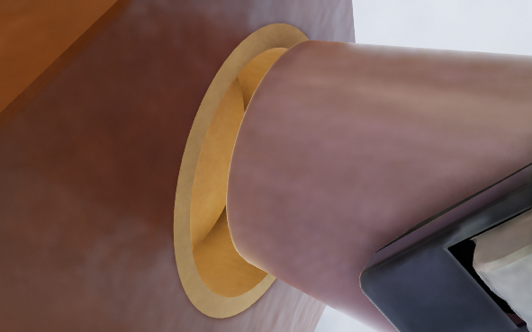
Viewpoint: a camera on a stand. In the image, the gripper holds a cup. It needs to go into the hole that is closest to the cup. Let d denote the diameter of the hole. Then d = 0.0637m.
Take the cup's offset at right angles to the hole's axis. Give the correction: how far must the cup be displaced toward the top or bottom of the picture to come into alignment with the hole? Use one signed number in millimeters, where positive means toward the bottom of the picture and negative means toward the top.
+7 mm
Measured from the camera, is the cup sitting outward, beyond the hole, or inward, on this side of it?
Outward
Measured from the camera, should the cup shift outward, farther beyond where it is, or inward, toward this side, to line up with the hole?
Inward
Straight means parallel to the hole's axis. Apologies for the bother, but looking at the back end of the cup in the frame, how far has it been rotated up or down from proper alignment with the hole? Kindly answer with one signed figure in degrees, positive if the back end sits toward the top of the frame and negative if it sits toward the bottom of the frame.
-2°
